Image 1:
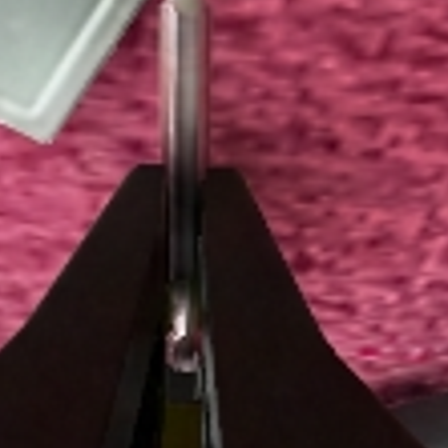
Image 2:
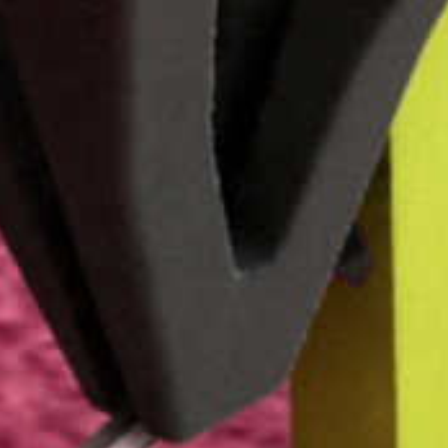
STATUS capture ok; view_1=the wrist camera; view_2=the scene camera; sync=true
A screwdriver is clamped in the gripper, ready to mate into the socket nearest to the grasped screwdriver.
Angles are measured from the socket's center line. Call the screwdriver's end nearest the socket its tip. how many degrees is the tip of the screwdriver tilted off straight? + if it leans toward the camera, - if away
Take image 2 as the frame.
+5°
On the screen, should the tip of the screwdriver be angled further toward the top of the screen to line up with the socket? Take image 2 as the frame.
No
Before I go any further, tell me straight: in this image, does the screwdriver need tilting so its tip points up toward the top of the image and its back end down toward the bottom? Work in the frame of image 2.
No
